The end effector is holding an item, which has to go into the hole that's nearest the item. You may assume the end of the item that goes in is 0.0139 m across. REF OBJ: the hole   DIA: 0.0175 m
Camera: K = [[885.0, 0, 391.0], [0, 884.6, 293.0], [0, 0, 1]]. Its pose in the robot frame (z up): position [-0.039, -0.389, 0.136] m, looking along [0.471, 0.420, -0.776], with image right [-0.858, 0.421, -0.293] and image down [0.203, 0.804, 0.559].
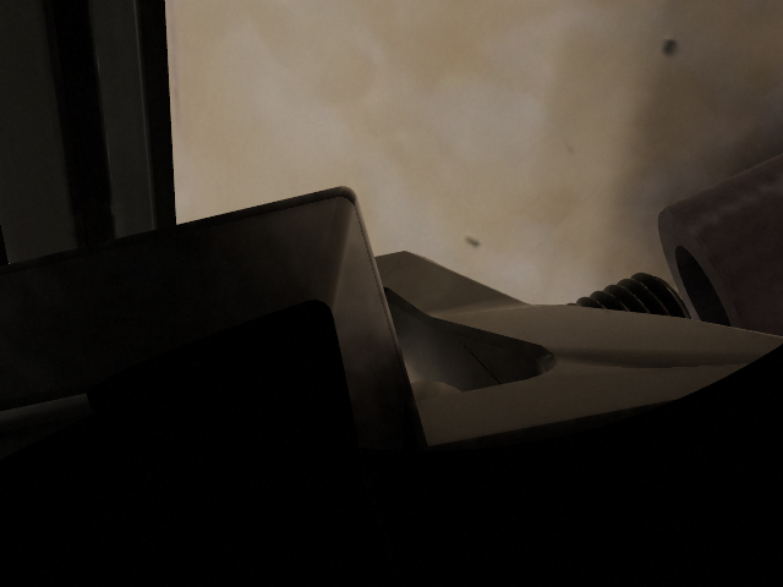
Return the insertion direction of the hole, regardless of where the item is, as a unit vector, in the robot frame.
[-0.91, 0.00, -0.42]
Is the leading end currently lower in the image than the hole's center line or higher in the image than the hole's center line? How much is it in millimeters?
0.2 mm higher
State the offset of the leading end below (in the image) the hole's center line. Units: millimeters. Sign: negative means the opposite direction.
-0.2
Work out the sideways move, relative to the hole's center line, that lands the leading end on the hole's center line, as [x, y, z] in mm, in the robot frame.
[3.7, 6.1, -8.0]
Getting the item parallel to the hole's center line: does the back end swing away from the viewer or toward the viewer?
away
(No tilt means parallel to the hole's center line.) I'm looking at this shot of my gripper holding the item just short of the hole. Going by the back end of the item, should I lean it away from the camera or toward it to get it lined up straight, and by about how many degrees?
Away from the camera, 14.6°
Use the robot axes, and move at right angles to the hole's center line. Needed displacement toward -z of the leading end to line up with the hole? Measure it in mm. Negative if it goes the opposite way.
8.0
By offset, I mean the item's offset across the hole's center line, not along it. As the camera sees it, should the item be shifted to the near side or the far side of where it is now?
the far side
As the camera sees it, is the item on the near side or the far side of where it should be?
the near side
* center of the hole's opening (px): [705, 302]
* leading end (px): [670, 316]
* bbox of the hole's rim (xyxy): [675, 245, 737, 359]
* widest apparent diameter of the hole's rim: 127 px
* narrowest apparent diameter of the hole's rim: 27 px
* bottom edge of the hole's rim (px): [734, 360]
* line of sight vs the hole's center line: 78.3 degrees
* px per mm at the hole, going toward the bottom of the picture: 7.3
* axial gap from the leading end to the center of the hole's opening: 6.9 mm
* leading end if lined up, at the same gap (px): [659, 322]
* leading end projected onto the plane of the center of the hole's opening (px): [720, 293]
